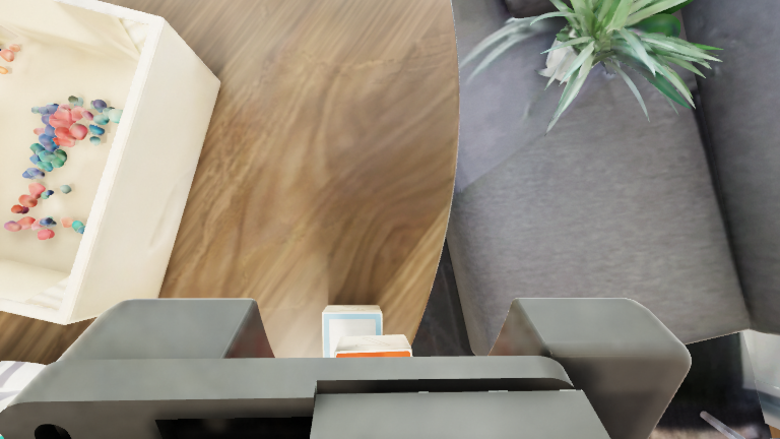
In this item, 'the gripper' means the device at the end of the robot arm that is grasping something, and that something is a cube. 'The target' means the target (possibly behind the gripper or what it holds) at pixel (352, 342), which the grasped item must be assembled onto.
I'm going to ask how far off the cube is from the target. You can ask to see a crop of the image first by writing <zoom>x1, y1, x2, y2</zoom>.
<zoom>310, 260, 460, 410</zoom>
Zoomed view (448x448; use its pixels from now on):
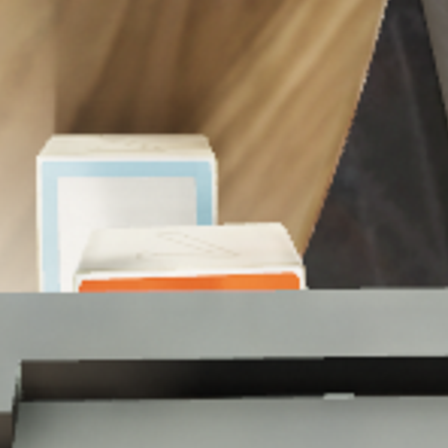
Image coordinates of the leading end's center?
[189, 326]
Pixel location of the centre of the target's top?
[128, 245]
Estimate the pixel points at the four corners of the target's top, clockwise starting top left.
[40, 161], [215, 157], [216, 330], [39, 335]
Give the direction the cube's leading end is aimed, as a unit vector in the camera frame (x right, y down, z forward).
[-0.05, 0.08, 1.00]
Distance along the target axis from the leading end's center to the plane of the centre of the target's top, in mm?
Can't tell exactly when looking along the axis: about 3 to 23 mm. A side view would settle it.
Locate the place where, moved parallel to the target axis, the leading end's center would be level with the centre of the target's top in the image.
[188, 297]
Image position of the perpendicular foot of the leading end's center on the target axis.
[123, 270]
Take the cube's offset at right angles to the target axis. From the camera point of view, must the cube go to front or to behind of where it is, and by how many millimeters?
To front, 8 mm
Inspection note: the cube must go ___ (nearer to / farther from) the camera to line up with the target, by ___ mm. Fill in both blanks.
Nearer to, 8 mm
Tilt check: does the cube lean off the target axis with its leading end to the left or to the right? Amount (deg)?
0°
